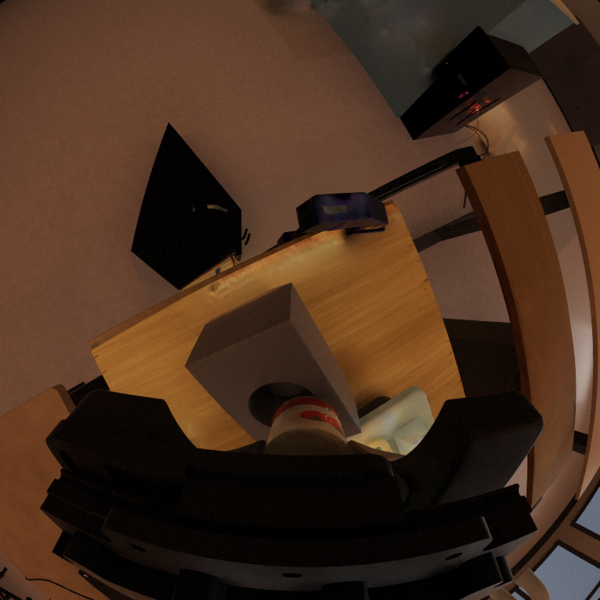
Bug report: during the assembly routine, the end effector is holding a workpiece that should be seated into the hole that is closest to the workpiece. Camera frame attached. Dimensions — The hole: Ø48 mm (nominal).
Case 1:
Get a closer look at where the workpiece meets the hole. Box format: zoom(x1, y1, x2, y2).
zoom(220, 340, 400, 520)
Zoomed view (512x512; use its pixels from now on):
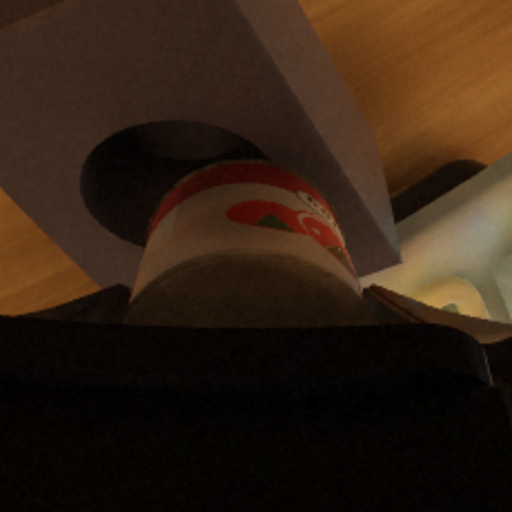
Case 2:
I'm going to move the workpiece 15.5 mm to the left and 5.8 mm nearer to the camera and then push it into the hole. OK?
Not yet. Swing the workpiece's rear end 30 degrees further from the camera, pivoting on its leading end. Then make that move, and guide it straight in.
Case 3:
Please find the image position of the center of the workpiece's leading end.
(244, 252)
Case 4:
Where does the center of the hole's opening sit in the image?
(179, 192)
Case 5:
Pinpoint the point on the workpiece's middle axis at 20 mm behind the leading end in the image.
(245, 286)
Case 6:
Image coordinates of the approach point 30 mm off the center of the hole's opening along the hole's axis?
(174, 292)
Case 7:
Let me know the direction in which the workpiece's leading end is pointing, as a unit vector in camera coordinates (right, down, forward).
[0.01, 0.06, 1.00]
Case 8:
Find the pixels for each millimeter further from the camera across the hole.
2.8
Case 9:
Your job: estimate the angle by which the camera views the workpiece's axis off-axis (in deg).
22
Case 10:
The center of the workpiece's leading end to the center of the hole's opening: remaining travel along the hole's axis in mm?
14.0 mm
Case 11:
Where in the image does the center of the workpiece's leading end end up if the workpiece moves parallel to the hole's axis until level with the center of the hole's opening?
(243, 208)
